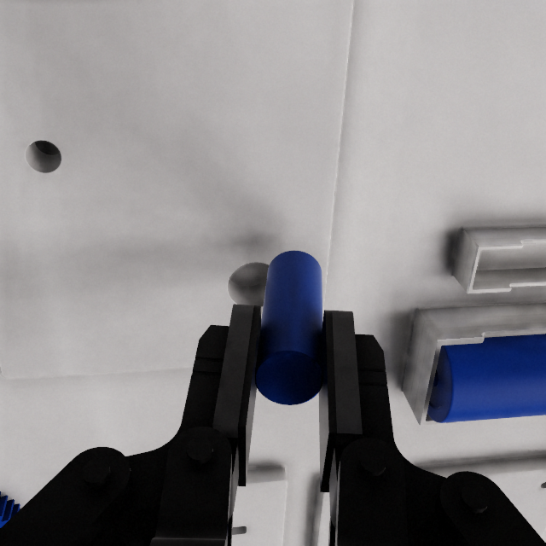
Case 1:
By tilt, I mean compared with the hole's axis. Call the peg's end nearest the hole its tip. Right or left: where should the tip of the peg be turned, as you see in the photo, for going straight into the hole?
left
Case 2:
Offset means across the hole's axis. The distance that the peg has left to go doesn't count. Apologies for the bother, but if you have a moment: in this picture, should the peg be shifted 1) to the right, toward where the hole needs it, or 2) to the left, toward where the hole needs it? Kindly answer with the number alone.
2
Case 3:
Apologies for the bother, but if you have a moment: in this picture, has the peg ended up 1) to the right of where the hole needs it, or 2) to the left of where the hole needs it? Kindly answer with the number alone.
1
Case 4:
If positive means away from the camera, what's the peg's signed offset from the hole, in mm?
-7.4 mm
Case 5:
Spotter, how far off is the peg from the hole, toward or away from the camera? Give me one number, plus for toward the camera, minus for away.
+7.4 mm
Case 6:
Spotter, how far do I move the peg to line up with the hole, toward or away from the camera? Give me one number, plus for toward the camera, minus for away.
-7.4 mm
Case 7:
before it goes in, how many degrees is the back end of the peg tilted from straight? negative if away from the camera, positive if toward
+3.7°
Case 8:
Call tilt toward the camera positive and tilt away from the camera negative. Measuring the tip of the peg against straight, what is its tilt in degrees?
-3.7°
